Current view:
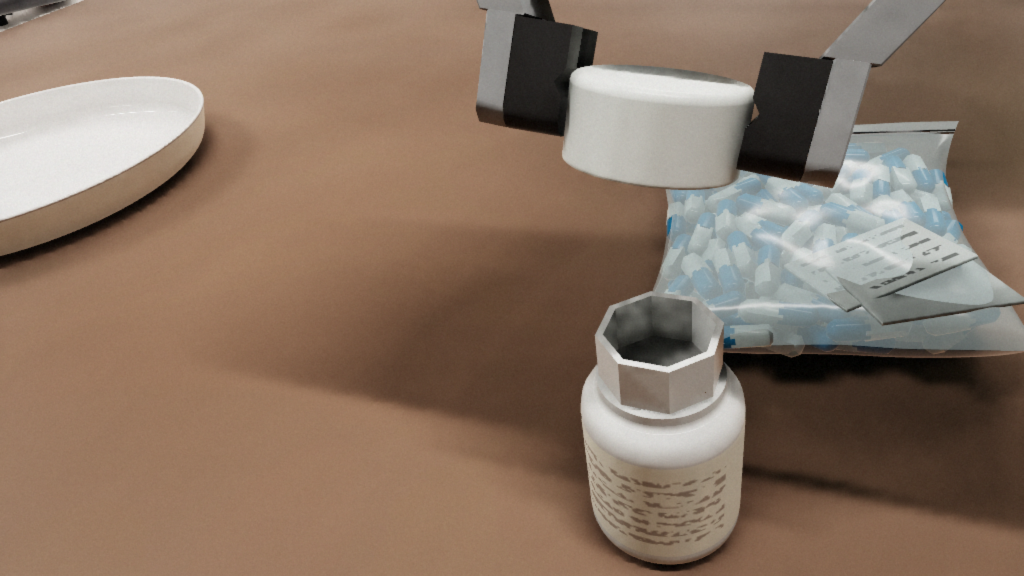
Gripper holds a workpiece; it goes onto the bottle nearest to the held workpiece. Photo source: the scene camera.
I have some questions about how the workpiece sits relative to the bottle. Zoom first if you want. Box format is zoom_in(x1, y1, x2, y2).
zoom_in(420, 40, 850, 470)
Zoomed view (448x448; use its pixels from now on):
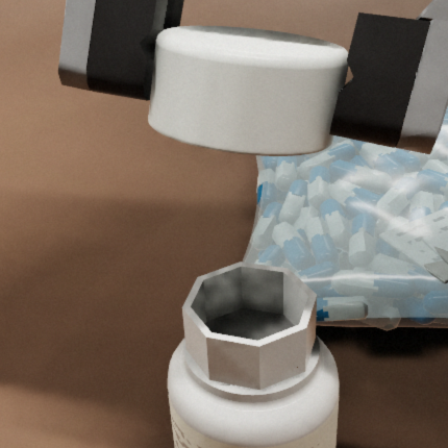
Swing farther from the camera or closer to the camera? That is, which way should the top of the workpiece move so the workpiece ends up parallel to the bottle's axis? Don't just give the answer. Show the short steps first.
If it were straight, the workpiece would be seen about 63° from end-on
It's seen about 76° from end-on
Its top leans 76 - 63 = 13° farther from the camera, so its leading end points closer to the camera
Final answer: closer
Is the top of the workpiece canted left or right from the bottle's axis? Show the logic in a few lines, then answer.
Leading end at [238, 129]
10 mm back along its center line: [248, 67]
If it were straight, that would be at [236, 71]
The difference has a component of 11.7 px right
At about 6.58 px/mm, that's 11.7 / 6.58 = 1.8 mm
Its top leans asin(1.8 / 10) = 10° that way, so its leading end points left
Final answer: right
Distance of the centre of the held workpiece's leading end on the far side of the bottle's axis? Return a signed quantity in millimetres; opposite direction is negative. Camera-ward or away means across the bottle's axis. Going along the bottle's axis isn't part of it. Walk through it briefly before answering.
Leading end at [238, 129], bottle at [248, 301]
Gap along the axis ≈ 33.1 mm
Pushed straight on, it lands at [244, 289]
Its miss has a component of 11.6 px farther from the camera
Scale that way ≈ 3.42 px/mm
Offset = 11.6 / 3.42 = 3.4 mm
Final answer: +3.4
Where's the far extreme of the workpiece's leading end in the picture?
[234, 109]
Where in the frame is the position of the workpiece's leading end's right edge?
[332, 140]
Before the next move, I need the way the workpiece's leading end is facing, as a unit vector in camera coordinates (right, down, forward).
[-0.07, 0.91, 0.41]
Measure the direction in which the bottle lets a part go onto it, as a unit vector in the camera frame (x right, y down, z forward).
[0.14, 0.80, 0.58]
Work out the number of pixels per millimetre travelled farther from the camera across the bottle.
3.5
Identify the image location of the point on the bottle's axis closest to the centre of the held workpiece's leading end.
[244, 139]
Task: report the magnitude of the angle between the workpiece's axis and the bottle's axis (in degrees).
17
